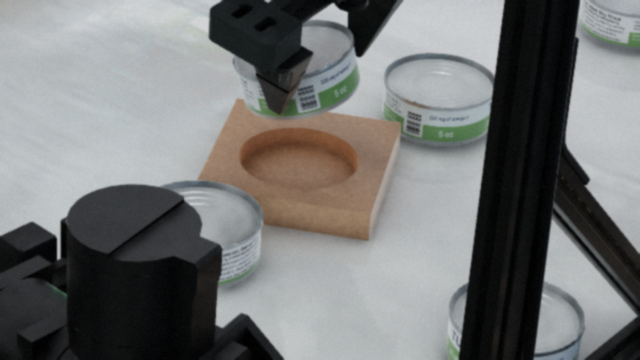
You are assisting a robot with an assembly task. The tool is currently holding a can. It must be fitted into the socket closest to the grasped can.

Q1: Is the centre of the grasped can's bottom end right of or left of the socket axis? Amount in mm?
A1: 0.1 mm right

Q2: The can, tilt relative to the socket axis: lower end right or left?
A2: Right

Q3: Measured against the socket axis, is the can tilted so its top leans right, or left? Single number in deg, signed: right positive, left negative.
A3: -15

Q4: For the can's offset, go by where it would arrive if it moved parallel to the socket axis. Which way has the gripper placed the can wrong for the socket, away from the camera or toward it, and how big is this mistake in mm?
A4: Away from the camera, 16.0 mm.

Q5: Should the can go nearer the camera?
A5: Yes

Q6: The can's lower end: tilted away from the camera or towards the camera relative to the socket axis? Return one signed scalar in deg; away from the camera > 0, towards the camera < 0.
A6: 0

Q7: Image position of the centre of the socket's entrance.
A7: x=298, y=157

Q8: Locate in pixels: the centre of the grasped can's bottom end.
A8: x=303, y=92

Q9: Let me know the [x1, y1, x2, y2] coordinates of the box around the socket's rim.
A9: [239, 127, 358, 189]

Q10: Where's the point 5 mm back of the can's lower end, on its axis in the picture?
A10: x=301, y=86

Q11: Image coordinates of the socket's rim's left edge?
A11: x=238, y=154

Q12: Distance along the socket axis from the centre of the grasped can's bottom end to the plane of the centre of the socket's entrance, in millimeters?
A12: 43.9 mm

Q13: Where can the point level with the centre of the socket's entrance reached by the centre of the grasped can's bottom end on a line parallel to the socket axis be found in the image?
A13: x=299, y=146

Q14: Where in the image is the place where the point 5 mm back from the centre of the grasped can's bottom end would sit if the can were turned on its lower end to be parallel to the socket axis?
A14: x=303, y=86
